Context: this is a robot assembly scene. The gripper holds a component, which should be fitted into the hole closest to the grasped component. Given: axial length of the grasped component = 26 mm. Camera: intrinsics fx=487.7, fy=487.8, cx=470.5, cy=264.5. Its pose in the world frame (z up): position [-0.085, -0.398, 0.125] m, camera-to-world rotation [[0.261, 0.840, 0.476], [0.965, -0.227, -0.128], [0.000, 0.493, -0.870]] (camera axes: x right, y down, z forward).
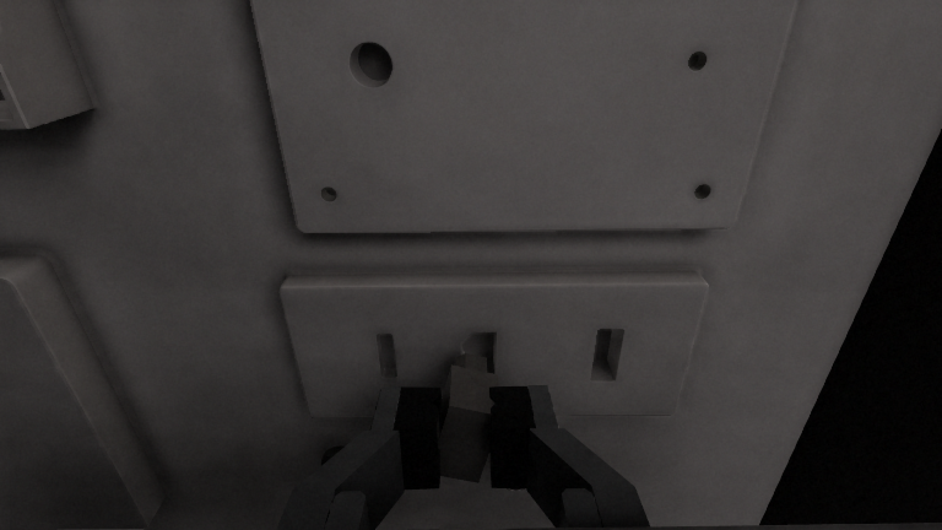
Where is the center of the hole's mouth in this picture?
(478, 357)
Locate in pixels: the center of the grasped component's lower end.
(464, 378)
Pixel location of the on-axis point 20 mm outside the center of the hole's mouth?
(479, 409)
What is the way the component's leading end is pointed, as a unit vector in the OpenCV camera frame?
[-0.01, -0.40, 0.92]
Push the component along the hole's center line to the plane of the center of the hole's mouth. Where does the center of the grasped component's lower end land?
(465, 361)
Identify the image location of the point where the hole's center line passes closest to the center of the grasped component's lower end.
(479, 374)
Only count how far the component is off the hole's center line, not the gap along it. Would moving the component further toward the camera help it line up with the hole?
Yes
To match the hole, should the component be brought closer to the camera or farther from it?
Closer
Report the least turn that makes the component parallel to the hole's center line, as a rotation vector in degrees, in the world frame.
[2, 6, 0]
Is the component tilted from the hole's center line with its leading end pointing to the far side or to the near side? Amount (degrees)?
Far side, 6°
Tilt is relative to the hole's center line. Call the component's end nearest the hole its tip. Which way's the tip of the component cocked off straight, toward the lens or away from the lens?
Away
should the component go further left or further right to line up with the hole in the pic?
further right
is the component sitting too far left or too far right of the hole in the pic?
too far left
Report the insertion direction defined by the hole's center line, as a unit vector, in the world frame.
[0.00, 0.00, -1.00]
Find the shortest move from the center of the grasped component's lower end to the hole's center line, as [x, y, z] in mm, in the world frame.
[-0.4, 4.2, 0.0]
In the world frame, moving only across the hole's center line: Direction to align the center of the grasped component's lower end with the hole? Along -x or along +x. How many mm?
-x, 0.4 mm
